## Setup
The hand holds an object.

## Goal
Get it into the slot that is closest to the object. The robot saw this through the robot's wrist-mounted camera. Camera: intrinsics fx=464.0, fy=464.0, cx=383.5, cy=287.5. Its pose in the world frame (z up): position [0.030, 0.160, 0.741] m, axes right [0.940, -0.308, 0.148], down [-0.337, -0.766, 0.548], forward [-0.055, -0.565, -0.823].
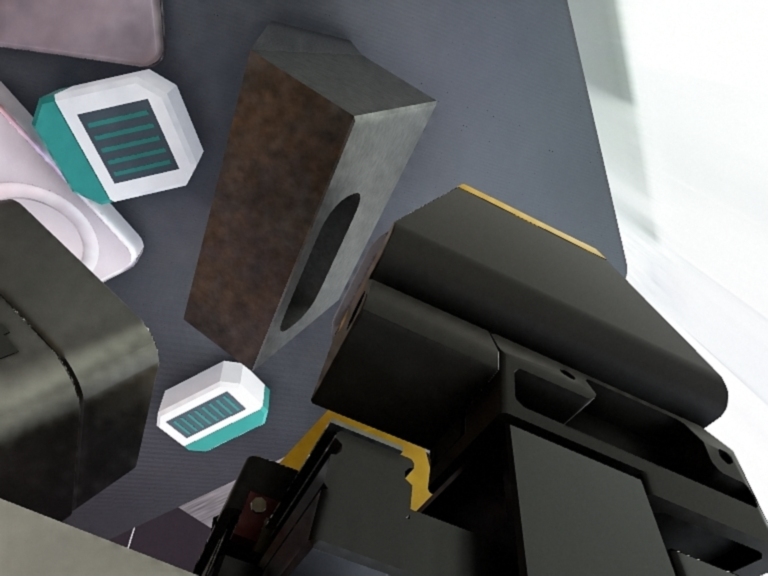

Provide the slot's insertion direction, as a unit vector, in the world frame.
[-0.58, 0.60, -0.55]
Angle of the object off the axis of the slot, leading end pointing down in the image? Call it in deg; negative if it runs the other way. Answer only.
-1
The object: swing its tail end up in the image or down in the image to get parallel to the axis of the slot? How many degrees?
1° up
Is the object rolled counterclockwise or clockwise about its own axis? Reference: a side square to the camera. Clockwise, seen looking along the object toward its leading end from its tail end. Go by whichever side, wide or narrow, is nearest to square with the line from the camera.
counterclockwise
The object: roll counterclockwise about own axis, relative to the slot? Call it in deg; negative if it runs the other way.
1
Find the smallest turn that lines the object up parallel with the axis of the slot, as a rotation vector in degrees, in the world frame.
[1, 2, 0]
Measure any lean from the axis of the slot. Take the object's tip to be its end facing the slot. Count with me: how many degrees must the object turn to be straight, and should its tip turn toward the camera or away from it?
2 degrees, toward the camera.
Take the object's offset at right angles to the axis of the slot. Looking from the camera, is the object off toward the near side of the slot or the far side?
Far side
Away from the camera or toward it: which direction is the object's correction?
Toward the camera.
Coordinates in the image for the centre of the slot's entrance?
(318, 266)
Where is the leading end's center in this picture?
(355, 279)
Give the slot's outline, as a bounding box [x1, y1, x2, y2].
[280, 193, 360, 330]
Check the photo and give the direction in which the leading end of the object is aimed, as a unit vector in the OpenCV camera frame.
[-0.80, -0.58, 0.17]
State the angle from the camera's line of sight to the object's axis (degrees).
77
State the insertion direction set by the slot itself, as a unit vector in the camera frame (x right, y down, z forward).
[-0.81, -0.57, 0.14]
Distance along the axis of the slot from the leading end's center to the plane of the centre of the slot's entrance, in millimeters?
12 mm
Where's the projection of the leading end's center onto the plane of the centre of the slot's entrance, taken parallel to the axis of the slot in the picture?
(326, 259)
